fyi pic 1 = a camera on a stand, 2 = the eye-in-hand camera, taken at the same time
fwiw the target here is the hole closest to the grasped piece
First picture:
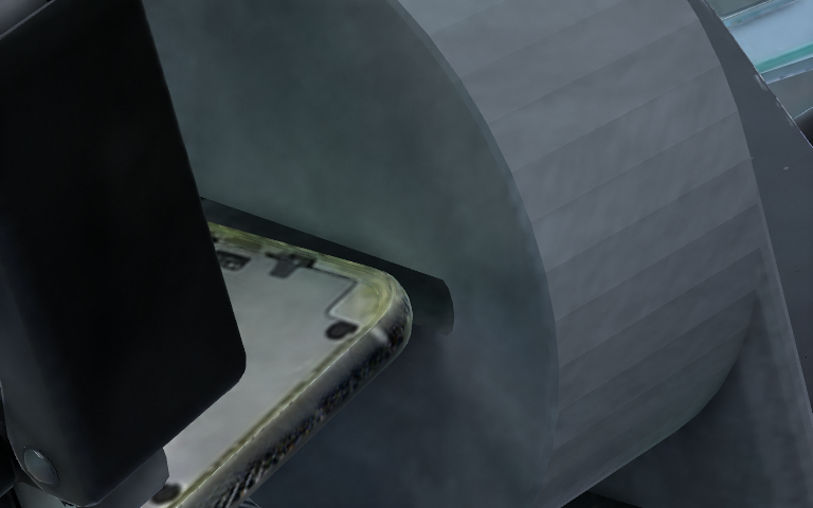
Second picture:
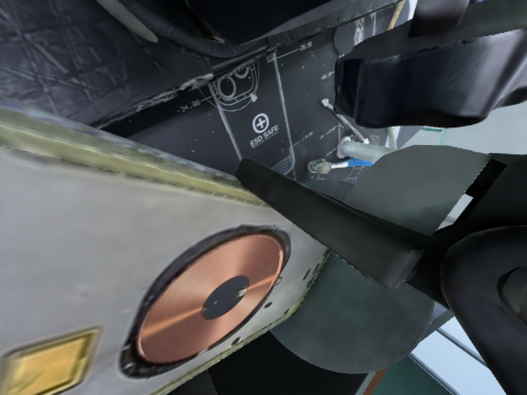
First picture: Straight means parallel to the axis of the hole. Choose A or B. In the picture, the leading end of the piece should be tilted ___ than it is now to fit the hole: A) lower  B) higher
A

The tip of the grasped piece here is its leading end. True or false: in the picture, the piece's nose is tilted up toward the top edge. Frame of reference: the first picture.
True

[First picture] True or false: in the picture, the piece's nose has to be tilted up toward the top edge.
False

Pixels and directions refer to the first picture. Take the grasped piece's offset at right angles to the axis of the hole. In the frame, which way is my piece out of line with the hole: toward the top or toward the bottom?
top
